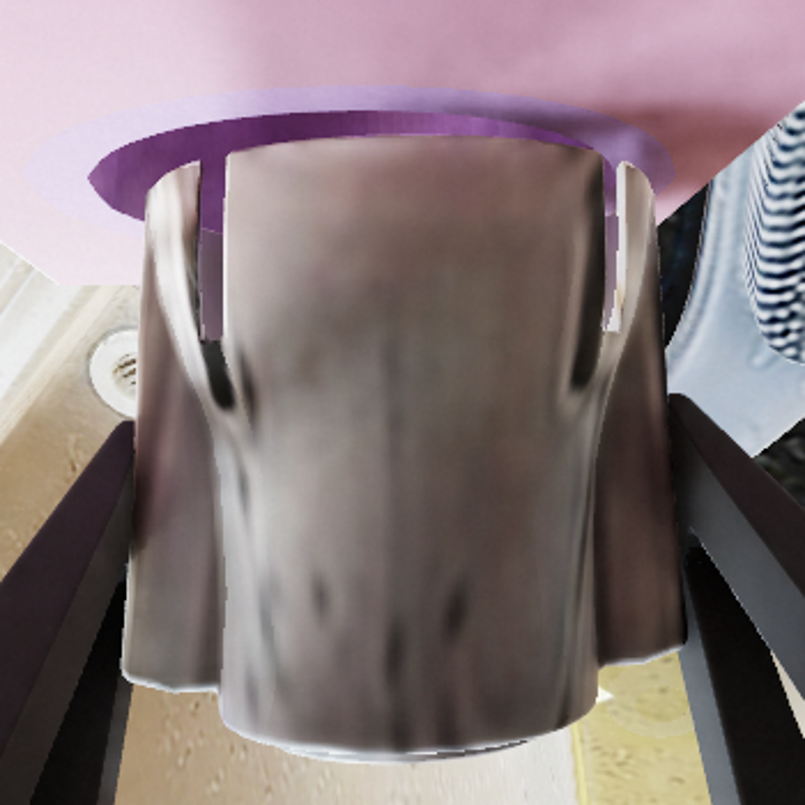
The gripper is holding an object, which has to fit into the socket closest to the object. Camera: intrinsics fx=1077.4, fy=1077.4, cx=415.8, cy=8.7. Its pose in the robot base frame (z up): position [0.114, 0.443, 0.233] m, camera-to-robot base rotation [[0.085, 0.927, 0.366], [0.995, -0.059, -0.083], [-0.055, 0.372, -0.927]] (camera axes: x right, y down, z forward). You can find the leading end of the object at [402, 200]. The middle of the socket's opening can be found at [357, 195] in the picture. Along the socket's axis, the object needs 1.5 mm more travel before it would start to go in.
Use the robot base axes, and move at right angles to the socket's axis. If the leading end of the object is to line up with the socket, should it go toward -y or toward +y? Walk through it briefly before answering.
Move to the right ≈ -5.8 mm, along [0.09, 0.99, -0.09]
Move away from the viewer ≈ 3.2 mm, along [0.71, -0.13, -0.69]
y: -5.8 × 0.99 + 3.2 × -0.13 = -6.2 mm
Answer: -y

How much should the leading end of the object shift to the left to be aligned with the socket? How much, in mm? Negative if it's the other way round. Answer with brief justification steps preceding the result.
Leading end at [402, 200], socket at [357, 195]
Gap along the axis ≈ 1.5 mm
Pushed straight in, it lands at [402, 188]
Its miss has a component of 44.1 px to the right
Scale that way ≈ 7.65 px/mm
Offset = 44.1 / 7.65 = 5.8 mm
Answer: 5.8

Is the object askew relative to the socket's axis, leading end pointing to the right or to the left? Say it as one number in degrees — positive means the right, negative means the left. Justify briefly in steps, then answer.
Leading end at [402, 200]
50 mm back along its center line: [418, 646]
If it were straight, that would be at [408, 648]
The difference has a component of 9.8 px to the right
At about 9.06 px/mm, that's 9.8 / 9.06 = 1.1 mm
Its back end leans asin(1.1 / 50) = 1° that way, so its leading end points to the left
Answer: -1

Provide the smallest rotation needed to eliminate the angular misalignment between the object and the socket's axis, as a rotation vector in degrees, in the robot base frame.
[1, -1, -1]

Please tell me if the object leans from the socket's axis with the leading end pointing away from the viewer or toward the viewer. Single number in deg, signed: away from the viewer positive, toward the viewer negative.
-1

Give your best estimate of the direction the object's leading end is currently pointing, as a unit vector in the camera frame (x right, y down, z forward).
[-0.04, -0.92, 0.39]

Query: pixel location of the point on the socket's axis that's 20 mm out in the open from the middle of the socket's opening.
[357, 353]

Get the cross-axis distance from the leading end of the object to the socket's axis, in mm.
6.6

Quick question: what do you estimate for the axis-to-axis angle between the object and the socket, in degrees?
2
